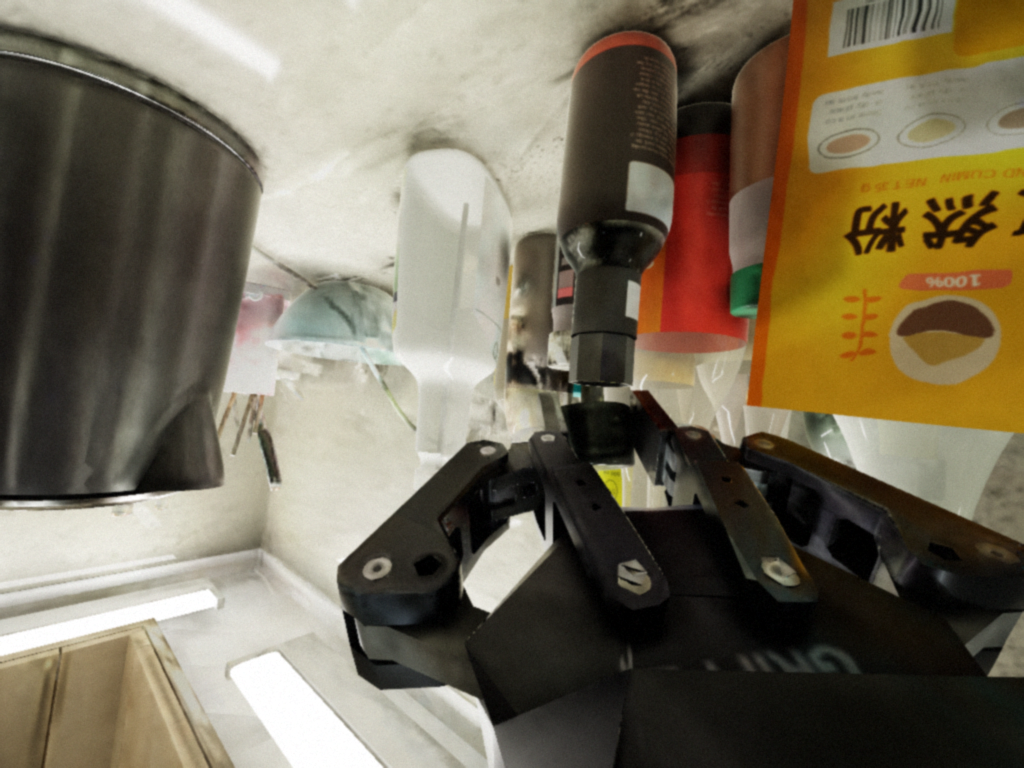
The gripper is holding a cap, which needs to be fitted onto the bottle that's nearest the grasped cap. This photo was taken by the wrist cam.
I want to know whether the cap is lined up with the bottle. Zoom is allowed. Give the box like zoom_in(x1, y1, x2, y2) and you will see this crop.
zoom_in(510, 350, 660, 500)
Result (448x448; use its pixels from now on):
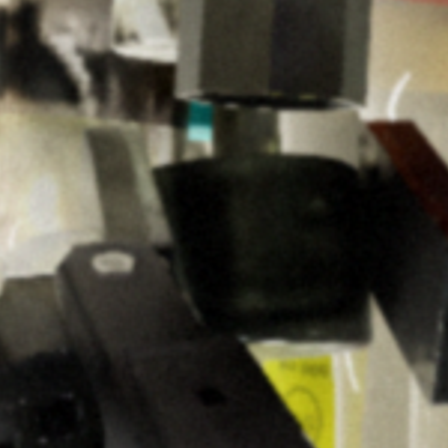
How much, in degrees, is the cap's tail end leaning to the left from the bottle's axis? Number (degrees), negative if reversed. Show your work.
Leading end at (237, 179)
20 mm back along its center line: (250, 321)
If it were straight, that would be at (228, 320)
The difference has a component of 21.3 px to the right
At about 7.31 px/mm, that's 21.3 / 7.31 = 2.9 mm
Its tail end leans asin(2.9 / 20) = 8° that way, so its leading end points to the left
Final answer: -8
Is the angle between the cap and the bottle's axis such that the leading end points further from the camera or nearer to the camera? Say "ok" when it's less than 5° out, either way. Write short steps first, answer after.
If it were straight, the cap would be seen about 88° from end-on
It's seen about 79° from end-on
Its tail end leans 88 - 79 = 9° nearer to the camera, so its leading end points further from the camera
Final answer: Further
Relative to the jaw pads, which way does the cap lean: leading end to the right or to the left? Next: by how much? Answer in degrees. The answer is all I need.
Left, 1°
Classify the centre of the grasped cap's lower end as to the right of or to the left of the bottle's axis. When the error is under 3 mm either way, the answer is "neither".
Left
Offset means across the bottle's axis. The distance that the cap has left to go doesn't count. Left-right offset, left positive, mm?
3.7 mm
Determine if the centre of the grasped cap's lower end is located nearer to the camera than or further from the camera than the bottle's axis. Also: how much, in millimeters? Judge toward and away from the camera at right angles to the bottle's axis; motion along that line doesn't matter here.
Can't tell exactly from this view: somewhere between 31.0 mm nearer and 9.0 mm nearer. A closer look or another angle would help.
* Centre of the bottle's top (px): (268, 101)
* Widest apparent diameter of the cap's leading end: 237 px
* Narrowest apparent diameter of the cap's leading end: 47 px
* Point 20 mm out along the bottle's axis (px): (260, 233)
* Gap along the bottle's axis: 12.5 mm
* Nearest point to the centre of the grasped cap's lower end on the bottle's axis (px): (263, 183)
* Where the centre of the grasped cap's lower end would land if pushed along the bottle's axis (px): (243, 92)
